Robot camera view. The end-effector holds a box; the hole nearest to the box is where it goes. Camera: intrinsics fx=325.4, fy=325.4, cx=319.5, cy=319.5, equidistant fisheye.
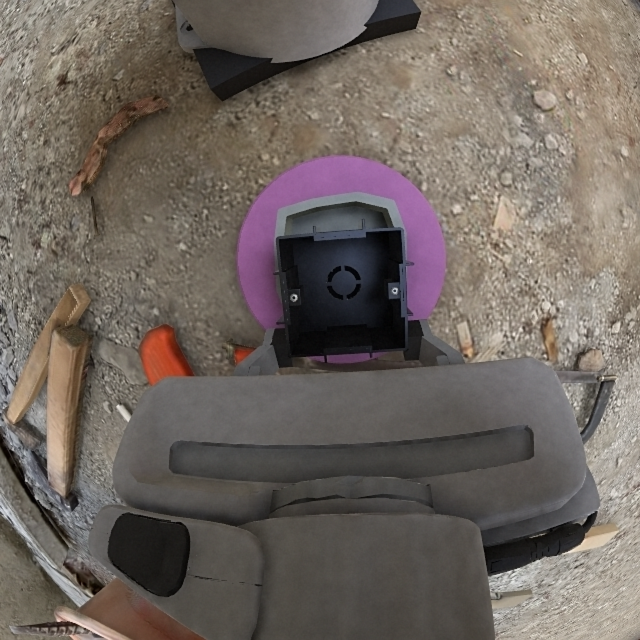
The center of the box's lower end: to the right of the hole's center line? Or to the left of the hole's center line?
right
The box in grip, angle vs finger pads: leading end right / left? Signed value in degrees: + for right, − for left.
0
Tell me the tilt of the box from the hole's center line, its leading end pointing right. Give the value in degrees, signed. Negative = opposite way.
-1
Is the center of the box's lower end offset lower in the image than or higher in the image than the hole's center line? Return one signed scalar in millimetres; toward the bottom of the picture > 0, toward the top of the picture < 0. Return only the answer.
13.5
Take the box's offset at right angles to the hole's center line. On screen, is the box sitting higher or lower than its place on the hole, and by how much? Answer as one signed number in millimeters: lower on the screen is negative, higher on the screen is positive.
-13.5 mm
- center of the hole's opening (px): (340, 261)
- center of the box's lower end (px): (343, 282)
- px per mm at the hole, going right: 1.6
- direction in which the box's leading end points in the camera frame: [0.07, -0.24, 0.97]
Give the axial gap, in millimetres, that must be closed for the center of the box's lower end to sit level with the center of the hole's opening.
Can't tell exactly from nearly end-on: about 0 to 20 mm. A look from the side would settle it.
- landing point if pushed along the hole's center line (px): (343, 282)
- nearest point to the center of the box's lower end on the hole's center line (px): (340, 261)
